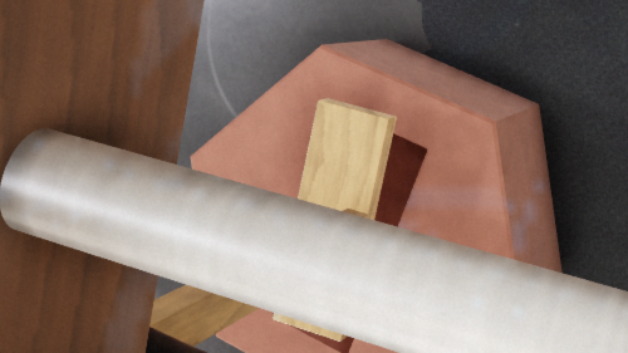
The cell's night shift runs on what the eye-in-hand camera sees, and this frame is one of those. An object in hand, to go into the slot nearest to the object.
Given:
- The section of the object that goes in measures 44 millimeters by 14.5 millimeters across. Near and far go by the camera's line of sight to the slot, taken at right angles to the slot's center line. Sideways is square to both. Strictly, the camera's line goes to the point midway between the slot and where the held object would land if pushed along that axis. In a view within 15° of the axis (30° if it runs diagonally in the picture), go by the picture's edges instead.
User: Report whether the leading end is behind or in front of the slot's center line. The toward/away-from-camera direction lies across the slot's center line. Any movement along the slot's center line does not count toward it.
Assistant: in front
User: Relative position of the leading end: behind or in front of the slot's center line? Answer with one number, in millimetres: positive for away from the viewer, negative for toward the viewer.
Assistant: -8
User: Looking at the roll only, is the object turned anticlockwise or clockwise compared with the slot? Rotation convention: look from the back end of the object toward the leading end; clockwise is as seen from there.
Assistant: anticlockwise
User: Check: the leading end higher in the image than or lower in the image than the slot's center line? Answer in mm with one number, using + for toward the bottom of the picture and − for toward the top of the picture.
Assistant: -4
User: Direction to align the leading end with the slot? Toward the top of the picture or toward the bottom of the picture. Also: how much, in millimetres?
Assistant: 4 mm down
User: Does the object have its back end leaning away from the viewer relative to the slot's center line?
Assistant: no
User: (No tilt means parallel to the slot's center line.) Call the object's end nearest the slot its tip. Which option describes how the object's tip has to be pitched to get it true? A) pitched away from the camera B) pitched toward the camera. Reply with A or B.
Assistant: B
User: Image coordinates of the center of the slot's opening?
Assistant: [347, 235]
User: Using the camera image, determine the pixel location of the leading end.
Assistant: [338, 216]
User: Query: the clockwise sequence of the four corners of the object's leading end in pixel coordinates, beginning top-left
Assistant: [327, 97], [397, 116], [349, 335], [282, 313]
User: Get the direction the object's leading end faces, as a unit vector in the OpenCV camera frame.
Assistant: [0.32, -0.06, 0.95]
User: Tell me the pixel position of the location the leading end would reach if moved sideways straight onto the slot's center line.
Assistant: [312, 253]
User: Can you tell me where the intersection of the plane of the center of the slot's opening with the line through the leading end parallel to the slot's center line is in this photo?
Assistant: [371, 201]
